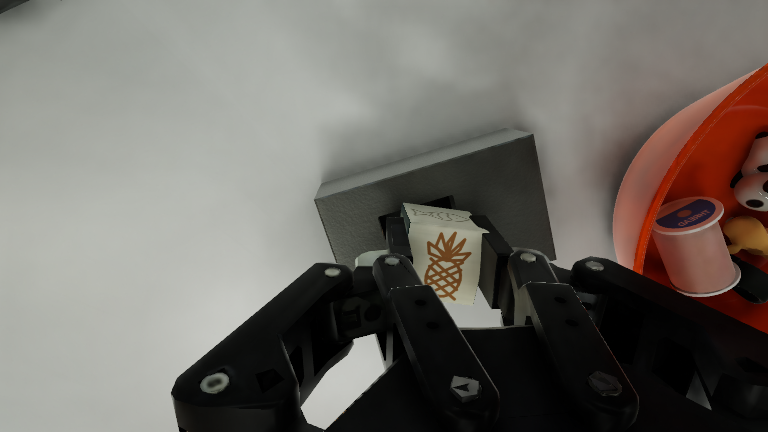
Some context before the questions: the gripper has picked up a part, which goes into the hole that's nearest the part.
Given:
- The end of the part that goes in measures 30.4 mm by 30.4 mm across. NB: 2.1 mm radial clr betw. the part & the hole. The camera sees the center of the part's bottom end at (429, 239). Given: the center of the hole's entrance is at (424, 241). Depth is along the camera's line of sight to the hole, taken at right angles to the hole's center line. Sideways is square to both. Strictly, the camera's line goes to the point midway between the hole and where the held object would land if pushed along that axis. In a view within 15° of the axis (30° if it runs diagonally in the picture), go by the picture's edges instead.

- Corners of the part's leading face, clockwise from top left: (401, 202), (469, 211), (456, 274), (391, 266)
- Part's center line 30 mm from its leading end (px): (442, 264)
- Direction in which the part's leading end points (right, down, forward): [-0.06, -0.26, 0.96]
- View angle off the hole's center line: 21°
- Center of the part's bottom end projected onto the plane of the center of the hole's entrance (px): (429, 238)
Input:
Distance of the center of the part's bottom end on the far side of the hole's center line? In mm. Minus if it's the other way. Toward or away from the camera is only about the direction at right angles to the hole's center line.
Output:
-0.3
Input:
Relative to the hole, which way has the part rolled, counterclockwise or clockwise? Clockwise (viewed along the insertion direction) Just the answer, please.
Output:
Clockwise
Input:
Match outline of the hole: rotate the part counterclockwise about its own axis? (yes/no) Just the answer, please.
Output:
Yes
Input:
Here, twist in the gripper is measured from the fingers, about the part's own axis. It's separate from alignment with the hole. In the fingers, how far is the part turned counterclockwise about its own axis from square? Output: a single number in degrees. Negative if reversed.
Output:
-8
